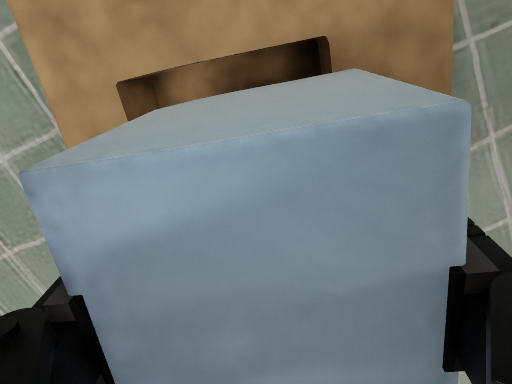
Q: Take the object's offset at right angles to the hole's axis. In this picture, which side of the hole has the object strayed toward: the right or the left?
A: It has strayed toward the right.
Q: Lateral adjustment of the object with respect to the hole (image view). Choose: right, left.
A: Left
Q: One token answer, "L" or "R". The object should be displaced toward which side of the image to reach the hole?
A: L
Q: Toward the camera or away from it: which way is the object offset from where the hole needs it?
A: Away
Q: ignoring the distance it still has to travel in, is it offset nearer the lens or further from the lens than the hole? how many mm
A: further from the lens, 4.3 mm
